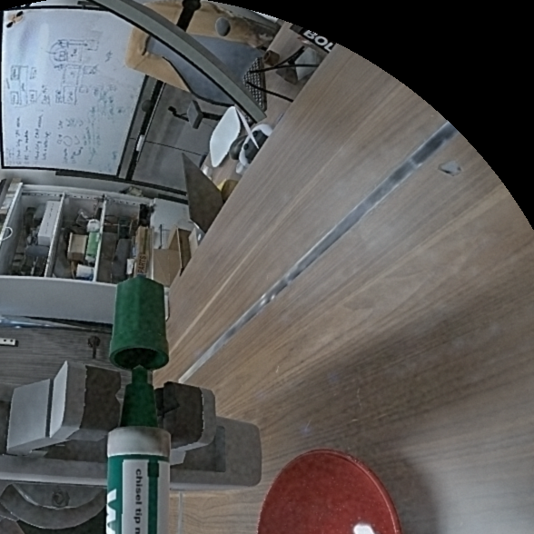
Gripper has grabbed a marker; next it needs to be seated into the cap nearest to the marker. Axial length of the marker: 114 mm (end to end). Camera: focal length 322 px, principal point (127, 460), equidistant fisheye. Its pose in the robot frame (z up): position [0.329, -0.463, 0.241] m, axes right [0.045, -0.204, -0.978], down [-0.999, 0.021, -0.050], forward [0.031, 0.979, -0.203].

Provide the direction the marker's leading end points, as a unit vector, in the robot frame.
[1.00, 0.10, 0.01]
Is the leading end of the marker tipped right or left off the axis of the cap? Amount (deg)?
Left, 1 degree
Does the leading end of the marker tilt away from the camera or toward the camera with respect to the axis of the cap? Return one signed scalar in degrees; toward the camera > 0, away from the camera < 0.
1
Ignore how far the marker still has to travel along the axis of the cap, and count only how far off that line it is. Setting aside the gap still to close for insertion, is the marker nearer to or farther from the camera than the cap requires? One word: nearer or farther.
nearer
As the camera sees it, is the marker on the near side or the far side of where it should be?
the near side
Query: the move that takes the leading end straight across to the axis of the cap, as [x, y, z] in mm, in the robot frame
[-0.3, 2.3, -0.4]
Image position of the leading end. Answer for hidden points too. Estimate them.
(139, 364)
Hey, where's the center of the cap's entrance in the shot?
(139, 359)
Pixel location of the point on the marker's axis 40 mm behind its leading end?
(138, 507)
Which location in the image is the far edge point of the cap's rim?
(138, 370)
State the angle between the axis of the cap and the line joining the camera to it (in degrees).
63 degrees
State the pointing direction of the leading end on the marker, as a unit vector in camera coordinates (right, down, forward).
[0.02, -0.99, 0.12]
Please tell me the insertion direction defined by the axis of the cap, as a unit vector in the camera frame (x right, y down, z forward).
[0.03, -0.99, 0.15]
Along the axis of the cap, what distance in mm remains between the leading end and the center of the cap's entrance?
2.8 mm
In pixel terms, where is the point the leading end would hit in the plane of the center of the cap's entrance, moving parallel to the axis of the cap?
(139, 356)
